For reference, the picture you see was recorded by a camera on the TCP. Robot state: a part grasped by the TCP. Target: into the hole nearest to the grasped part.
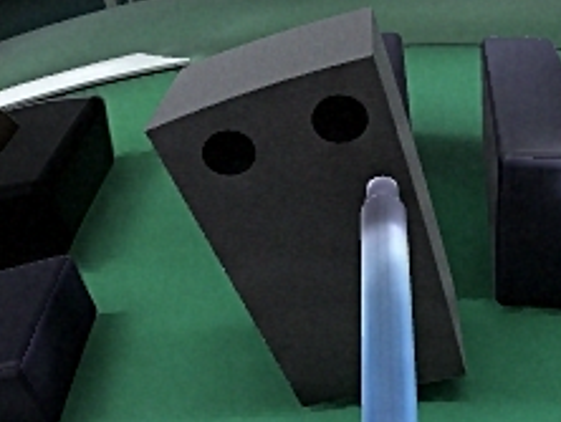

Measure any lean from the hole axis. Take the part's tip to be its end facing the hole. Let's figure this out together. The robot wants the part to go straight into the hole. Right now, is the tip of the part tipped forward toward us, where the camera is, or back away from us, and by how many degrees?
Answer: Forward toward us, 10 degrees.
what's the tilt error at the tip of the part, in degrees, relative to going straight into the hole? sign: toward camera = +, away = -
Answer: +10°
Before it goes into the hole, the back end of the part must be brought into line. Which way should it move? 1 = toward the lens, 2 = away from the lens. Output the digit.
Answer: 1
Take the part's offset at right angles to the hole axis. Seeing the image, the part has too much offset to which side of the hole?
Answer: The right
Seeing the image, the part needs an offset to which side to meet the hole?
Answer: The left
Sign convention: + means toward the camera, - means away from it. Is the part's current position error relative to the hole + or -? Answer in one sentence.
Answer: The error is -.
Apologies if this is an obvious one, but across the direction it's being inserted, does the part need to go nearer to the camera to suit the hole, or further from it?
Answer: nearer
